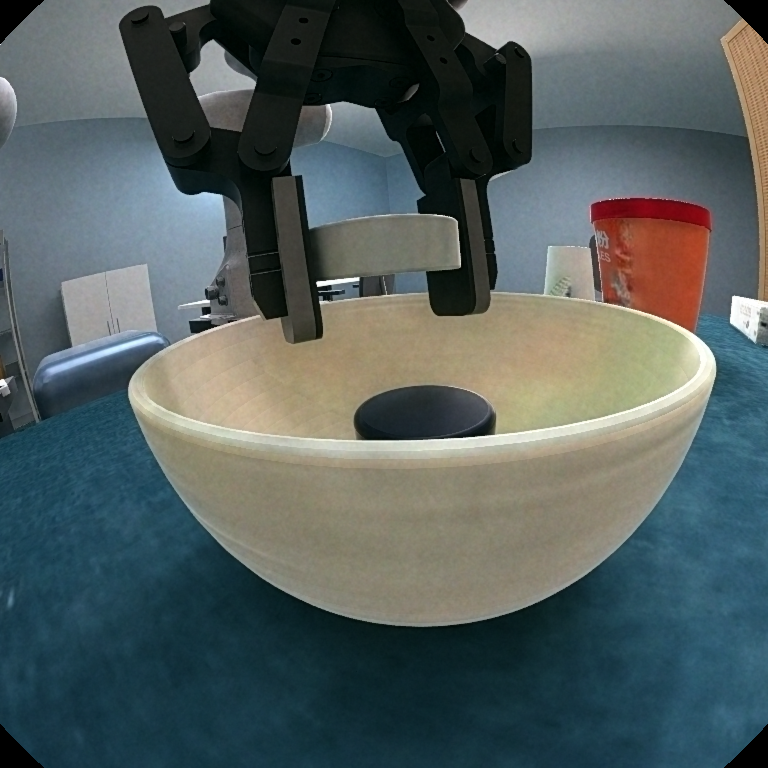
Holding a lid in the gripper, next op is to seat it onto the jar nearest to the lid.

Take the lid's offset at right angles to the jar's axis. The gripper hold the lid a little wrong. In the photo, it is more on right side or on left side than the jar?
Left side
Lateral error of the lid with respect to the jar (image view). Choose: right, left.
Left
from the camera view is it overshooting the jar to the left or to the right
to the left
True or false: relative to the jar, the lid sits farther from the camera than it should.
True
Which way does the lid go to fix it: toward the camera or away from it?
Toward the camera, 14.5 mm.
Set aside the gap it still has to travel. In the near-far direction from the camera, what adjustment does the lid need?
Move it nearer the camera.
